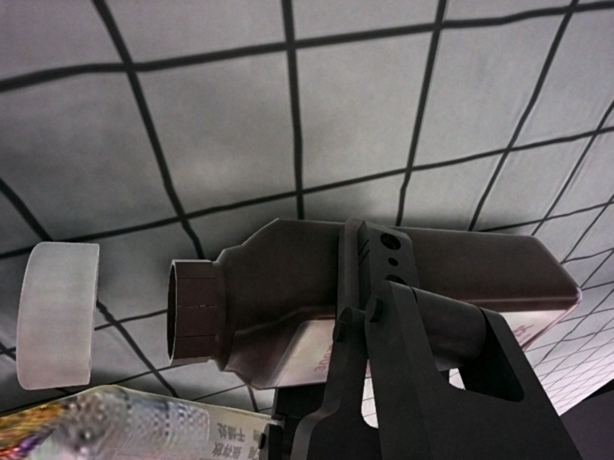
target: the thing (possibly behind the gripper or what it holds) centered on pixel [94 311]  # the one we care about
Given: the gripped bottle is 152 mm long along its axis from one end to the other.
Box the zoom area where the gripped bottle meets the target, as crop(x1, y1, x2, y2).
crop(40, 120, 370, 450)
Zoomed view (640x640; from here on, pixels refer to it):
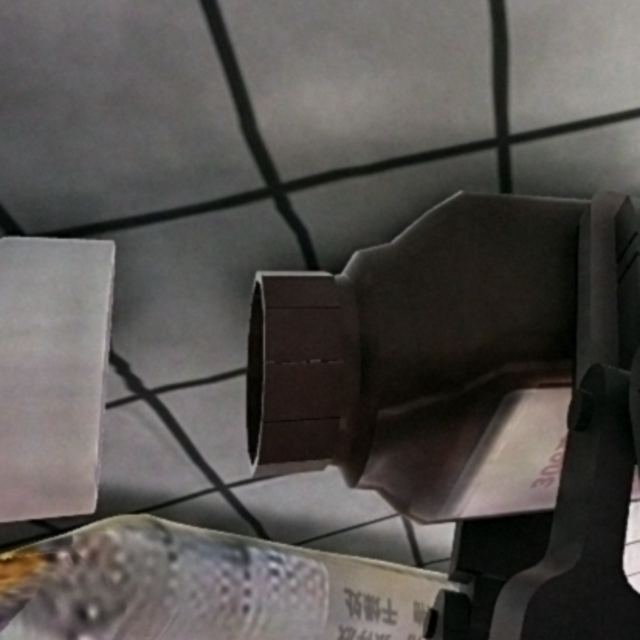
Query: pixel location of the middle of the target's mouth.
(105, 372)
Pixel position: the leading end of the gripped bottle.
(253, 370)
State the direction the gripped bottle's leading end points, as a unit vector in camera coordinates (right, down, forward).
[-0.92, -0.05, -0.40]
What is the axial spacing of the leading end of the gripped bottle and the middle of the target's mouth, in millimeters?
20.6
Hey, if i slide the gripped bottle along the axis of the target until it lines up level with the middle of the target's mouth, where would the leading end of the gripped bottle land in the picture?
(105, 375)
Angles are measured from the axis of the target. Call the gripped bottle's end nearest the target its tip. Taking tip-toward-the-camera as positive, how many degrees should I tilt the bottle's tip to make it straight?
3 degrees
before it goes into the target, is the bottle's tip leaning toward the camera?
no
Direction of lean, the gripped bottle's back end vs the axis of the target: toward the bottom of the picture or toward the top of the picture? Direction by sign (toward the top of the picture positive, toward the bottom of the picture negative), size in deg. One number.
0
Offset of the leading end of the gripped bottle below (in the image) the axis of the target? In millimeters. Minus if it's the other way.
0.4
